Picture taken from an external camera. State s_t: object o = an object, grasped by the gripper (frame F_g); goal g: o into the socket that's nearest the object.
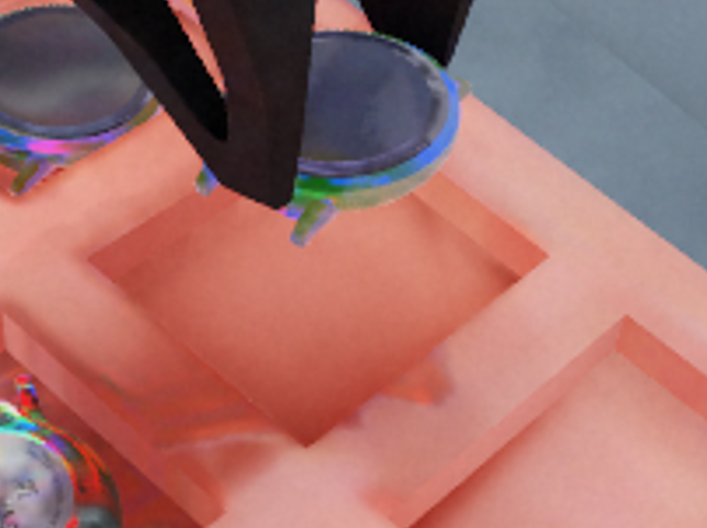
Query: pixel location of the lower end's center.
(339, 146)

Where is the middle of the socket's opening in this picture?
(325, 257)

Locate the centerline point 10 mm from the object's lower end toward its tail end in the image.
(337, 103)

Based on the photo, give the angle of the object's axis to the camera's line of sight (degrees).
48.0

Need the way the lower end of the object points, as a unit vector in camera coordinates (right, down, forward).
[-0.07, 0.69, 0.72]

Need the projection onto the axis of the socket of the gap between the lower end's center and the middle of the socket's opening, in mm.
31.8

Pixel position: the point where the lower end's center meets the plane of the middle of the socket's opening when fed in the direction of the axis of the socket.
(326, 261)

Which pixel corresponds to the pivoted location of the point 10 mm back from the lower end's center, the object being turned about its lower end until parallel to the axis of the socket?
(343, 106)

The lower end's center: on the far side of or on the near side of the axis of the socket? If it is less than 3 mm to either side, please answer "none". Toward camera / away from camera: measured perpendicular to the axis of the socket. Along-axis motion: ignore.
none

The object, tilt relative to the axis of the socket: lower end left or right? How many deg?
6.2° right

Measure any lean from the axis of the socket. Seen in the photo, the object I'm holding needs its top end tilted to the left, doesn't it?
No

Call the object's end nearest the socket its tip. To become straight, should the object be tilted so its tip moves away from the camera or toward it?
It should be tilted so its tip moves away from the camera.

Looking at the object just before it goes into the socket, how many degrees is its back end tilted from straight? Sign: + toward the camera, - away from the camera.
-3.5°
